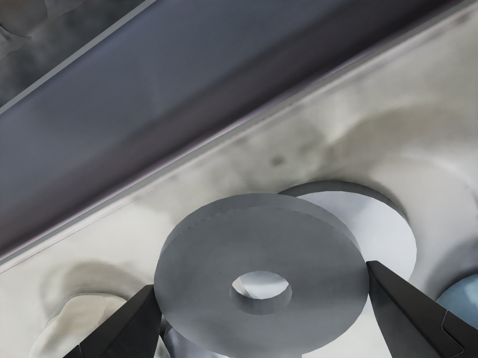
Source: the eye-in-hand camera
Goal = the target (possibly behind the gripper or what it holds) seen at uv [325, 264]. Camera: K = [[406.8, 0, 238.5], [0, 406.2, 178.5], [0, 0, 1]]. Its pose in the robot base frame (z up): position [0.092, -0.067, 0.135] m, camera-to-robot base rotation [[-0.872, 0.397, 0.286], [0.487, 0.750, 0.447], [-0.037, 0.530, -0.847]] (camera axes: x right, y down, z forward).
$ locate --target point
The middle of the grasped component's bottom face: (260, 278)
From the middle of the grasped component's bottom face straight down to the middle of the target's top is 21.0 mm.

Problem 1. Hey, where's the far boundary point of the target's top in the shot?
(328, 322)
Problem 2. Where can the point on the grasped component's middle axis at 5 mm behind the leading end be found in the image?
(260, 288)
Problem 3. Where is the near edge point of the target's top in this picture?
(321, 191)
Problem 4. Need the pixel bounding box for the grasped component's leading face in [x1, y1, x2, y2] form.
[158, 193, 364, 343]
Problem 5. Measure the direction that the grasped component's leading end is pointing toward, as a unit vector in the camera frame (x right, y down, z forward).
[0.03, -0.52, 0.85]
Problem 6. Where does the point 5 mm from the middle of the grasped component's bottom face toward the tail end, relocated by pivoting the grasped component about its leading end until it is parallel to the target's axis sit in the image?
(260, 288)
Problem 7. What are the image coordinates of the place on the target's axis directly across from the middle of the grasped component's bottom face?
(333, 303)
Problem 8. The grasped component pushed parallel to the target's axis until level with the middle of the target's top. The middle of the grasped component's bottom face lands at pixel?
(259, 240)
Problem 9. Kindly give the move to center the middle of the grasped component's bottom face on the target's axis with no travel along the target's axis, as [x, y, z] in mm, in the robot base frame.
[-18.3, 24.4, 0.0]
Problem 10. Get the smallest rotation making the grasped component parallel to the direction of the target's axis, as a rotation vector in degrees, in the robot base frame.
[0, 1, 0]
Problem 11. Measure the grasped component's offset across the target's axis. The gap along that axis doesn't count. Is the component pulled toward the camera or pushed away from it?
pulled
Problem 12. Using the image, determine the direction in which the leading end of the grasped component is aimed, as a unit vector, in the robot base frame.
[0.01, 0.00, -1.00]
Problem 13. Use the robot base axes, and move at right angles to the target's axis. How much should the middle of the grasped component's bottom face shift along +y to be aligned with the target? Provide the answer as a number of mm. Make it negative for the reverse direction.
+24
